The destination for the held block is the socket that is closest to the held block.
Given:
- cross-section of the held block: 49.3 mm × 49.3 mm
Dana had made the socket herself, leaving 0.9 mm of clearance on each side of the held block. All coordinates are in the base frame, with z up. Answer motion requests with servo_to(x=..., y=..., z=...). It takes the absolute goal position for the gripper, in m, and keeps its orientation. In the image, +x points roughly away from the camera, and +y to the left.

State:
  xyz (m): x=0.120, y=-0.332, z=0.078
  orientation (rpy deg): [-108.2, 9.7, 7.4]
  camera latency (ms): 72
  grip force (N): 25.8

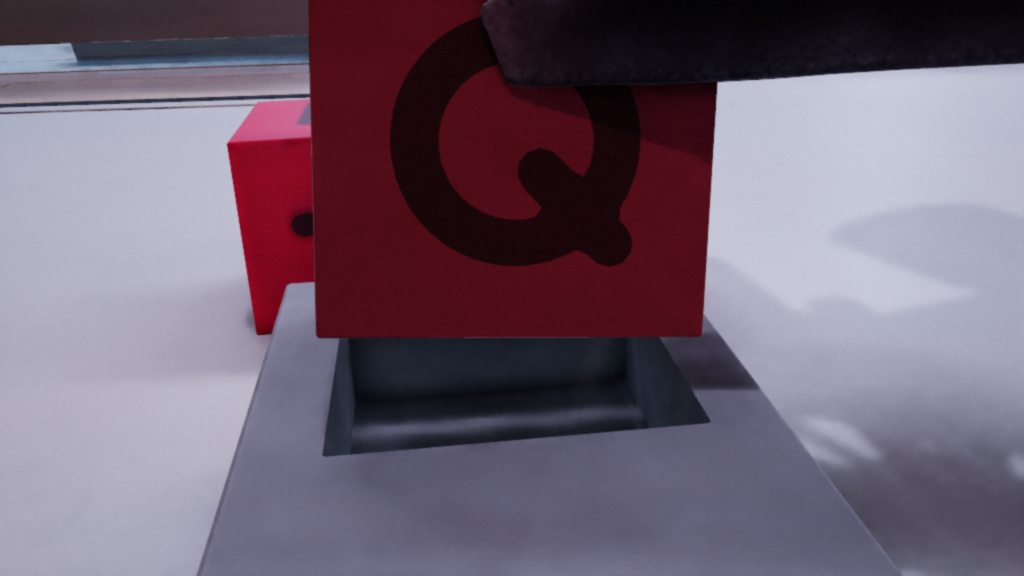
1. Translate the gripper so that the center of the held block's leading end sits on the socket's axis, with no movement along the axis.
servo_to(x=0.119, y=-0.332, z=0.078)

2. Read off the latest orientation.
[-108.2, 9.7, 7.4]
